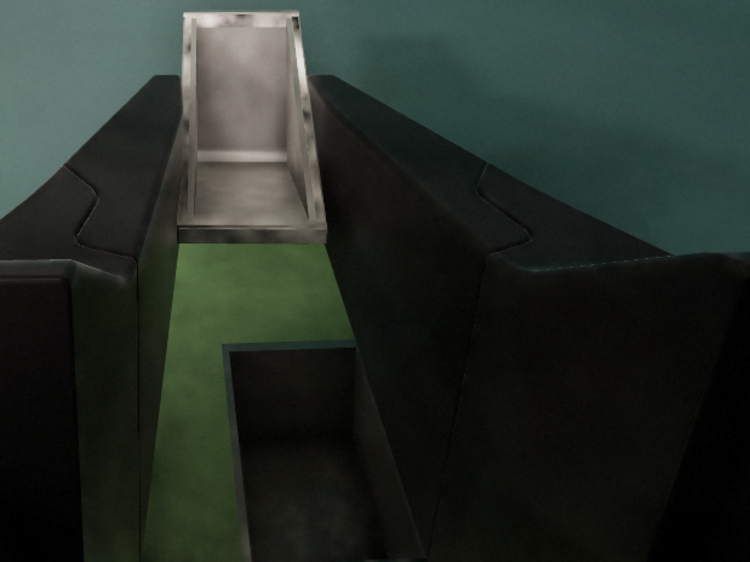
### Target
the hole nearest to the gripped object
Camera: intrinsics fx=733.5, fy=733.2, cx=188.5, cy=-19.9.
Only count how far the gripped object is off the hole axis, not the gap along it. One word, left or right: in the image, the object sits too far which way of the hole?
left
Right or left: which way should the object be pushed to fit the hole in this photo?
It should be pushed to the right.
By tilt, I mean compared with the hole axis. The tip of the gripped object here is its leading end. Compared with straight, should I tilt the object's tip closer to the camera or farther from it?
Farther from the camera.
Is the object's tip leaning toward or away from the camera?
It's leaning toward the camera.
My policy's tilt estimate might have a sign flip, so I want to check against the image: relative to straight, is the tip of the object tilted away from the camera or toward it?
The tip is tilted toward the camera.
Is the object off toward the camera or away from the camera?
away from the camera
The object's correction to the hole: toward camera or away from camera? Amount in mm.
Toward camera, 15.0 mm.
